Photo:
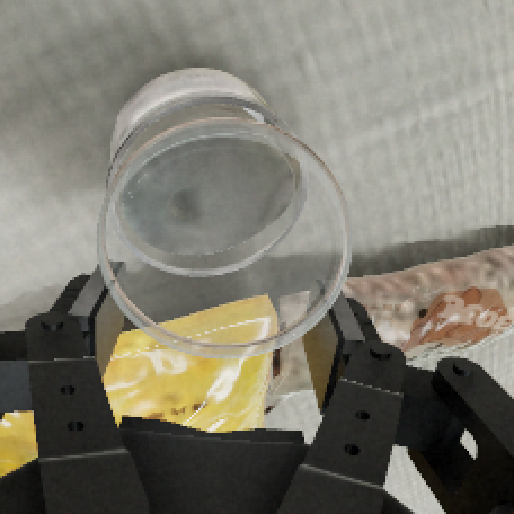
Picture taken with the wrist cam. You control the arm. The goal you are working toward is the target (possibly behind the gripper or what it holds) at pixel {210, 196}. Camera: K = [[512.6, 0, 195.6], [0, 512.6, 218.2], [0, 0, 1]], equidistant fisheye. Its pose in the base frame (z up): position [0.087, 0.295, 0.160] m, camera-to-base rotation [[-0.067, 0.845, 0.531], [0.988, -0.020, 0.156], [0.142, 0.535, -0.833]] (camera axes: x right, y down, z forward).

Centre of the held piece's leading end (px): (224, 242)
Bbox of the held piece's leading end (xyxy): [101, 116, 349, 347]
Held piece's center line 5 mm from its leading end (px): (224, 251)
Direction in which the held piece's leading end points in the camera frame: [0.07, -0.36, 0.93]
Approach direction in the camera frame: [-0.14, -0.53, 0.83]
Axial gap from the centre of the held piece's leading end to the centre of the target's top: 22 mm
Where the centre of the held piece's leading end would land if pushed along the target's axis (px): (210, 198)
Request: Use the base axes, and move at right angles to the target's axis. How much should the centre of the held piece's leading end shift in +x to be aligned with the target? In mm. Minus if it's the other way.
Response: -1
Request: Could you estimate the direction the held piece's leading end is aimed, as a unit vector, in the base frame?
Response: [0.19, 0.22, -0.96]
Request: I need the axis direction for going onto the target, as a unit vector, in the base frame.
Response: [0.00, 0.00, -1.00]
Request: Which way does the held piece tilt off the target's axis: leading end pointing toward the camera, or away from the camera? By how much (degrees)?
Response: Away, 15 degrees
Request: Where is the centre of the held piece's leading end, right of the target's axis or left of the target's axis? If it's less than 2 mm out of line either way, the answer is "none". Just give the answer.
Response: none
